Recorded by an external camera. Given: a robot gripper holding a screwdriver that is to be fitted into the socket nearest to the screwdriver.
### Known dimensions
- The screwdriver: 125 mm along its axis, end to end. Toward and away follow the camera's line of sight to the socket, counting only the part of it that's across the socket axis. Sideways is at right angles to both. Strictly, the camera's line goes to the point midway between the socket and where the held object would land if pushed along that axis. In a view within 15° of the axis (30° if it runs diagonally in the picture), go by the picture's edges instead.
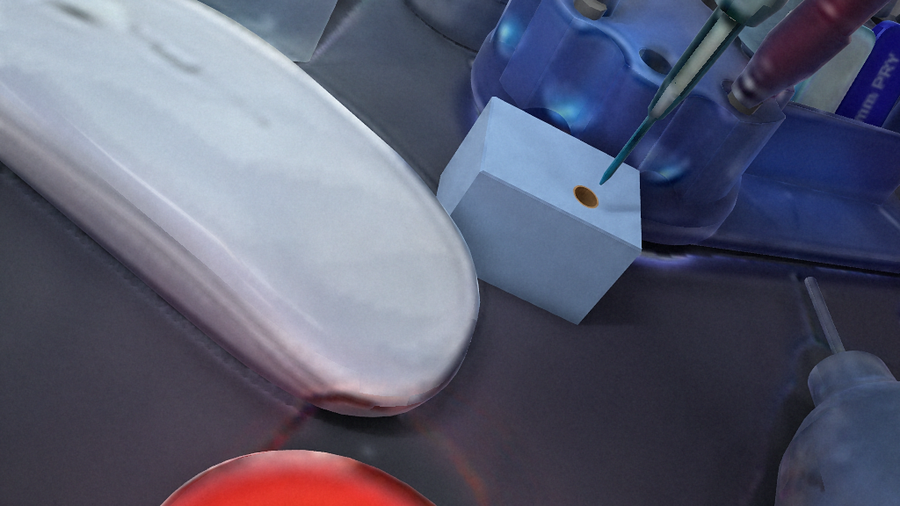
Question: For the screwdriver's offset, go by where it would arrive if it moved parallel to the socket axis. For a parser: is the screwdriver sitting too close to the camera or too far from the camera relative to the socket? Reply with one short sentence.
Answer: It is too close to the camera.
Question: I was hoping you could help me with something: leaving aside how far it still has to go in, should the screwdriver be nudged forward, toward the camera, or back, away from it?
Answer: back
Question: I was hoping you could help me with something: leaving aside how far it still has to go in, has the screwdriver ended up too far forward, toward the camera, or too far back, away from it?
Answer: forward
